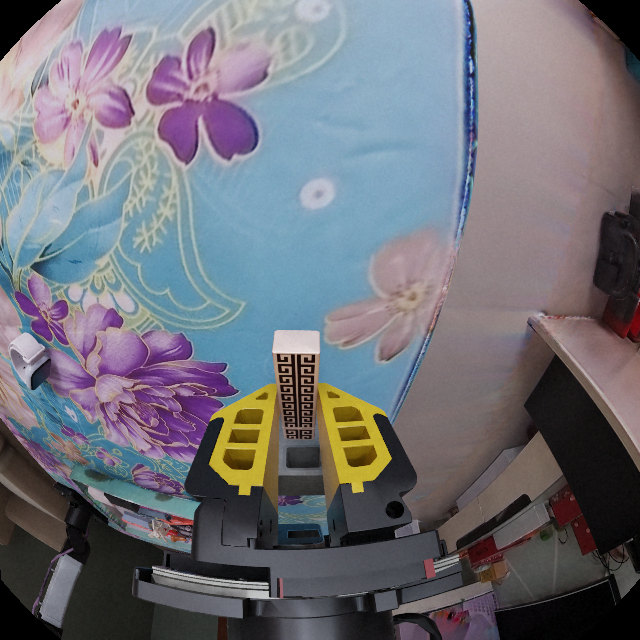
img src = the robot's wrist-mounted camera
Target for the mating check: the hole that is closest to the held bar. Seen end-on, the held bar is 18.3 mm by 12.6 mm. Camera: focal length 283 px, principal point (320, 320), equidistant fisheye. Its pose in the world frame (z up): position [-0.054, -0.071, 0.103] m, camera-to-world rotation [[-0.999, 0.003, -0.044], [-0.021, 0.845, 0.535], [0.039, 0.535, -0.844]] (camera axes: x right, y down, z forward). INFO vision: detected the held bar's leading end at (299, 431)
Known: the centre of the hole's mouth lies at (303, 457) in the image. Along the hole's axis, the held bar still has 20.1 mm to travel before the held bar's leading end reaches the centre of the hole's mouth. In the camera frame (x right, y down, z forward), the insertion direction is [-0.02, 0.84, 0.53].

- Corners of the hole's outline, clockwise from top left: (286, 447), (319, 446), (320, 467), (285, 468)
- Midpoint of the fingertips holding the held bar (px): (297, 389)
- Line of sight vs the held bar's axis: 25°
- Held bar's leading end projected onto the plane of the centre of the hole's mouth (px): (300, 448)
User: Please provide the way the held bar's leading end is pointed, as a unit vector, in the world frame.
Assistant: [0.01, 0.99, -0.17]
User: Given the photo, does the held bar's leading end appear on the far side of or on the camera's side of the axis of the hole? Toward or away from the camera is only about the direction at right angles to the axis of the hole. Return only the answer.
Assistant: Far side
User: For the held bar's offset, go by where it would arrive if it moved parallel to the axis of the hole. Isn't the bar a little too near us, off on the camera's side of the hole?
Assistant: No
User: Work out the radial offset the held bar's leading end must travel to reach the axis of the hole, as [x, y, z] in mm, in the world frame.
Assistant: [-2.0, 0.0, 7.2]
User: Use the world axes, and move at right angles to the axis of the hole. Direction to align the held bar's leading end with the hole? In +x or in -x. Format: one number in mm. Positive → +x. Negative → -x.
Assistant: -2.0
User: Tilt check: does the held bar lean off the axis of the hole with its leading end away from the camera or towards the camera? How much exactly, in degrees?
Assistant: 10° away
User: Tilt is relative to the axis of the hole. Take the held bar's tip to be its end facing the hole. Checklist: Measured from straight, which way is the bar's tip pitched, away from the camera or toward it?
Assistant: The tip is pitched 10° away from the camera.
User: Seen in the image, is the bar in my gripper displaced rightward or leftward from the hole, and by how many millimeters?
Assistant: Leftward, 1.7 mm
